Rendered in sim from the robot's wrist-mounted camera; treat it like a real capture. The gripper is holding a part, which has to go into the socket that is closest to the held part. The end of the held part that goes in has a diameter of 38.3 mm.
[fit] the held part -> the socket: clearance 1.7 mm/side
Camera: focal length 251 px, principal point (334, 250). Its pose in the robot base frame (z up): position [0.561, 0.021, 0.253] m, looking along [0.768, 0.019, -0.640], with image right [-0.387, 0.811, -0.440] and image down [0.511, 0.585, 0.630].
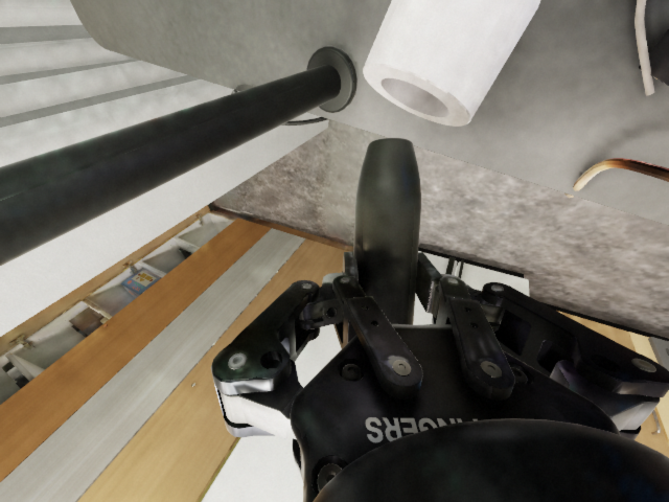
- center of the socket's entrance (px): (414, 99)
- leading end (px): (390, 142)
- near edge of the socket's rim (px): (420, 87)
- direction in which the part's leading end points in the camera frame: [0.01, -0.98, -0.17]
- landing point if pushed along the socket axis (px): (413, 96)
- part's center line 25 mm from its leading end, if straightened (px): (369, 182)
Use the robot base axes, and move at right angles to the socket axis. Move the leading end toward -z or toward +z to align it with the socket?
-z
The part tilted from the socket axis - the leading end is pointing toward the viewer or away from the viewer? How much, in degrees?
9° away
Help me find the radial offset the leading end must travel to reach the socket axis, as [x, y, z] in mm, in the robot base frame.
[1.8, 0.9, -3.4]
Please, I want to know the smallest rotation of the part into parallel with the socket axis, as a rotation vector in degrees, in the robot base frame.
[12, 7, -23]
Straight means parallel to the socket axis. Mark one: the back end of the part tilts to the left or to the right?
right
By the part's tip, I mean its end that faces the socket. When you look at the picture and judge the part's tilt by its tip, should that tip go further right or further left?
The tip should go further right.
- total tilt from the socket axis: 27°
